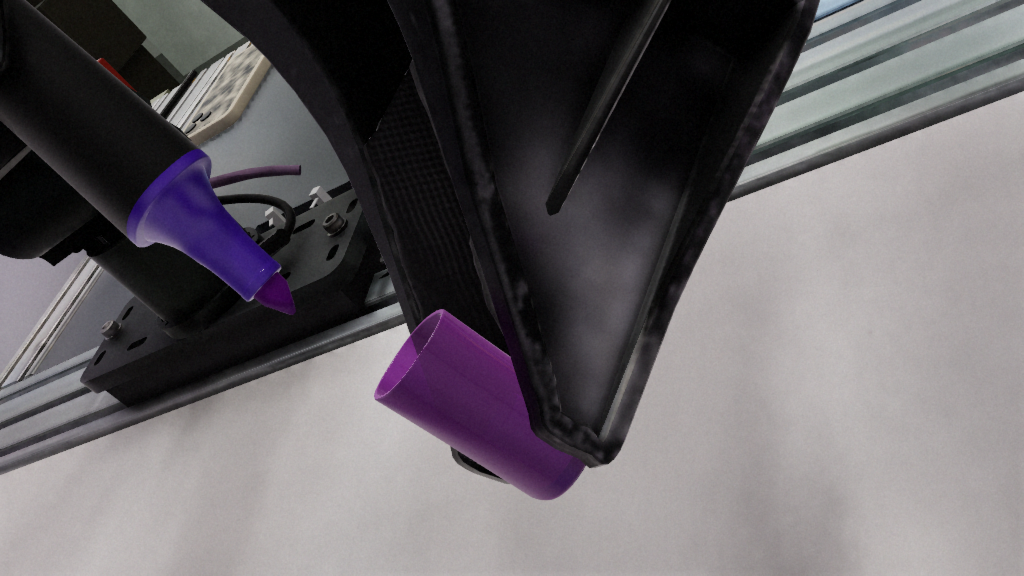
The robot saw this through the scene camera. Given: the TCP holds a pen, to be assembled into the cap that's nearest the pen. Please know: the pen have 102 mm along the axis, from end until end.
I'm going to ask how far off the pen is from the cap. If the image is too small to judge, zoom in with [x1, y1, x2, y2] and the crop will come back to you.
[60, 20, 520, 480]
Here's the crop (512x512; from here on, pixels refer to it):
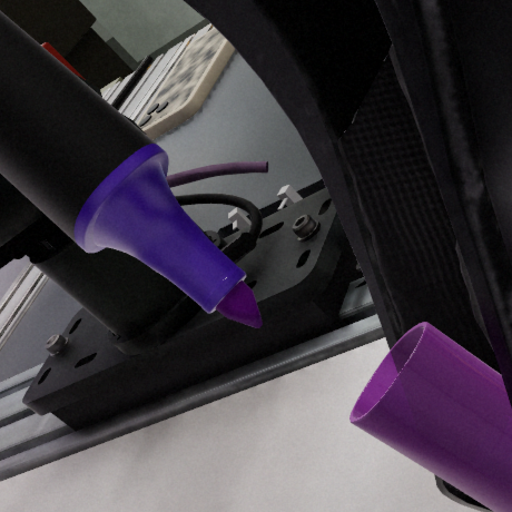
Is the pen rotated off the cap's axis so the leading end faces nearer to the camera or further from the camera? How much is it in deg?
1° nearer
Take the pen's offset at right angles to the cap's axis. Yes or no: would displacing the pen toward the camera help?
Yes
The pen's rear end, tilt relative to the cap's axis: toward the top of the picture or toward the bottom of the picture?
Up
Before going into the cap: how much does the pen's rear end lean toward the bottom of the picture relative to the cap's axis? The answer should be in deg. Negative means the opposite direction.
-8
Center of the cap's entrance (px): [386, 372]
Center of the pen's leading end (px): [262, 324]
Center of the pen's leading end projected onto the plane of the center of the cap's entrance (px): [362, 390]
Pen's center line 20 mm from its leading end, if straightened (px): [145, 248]
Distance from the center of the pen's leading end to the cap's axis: 1.4 cm
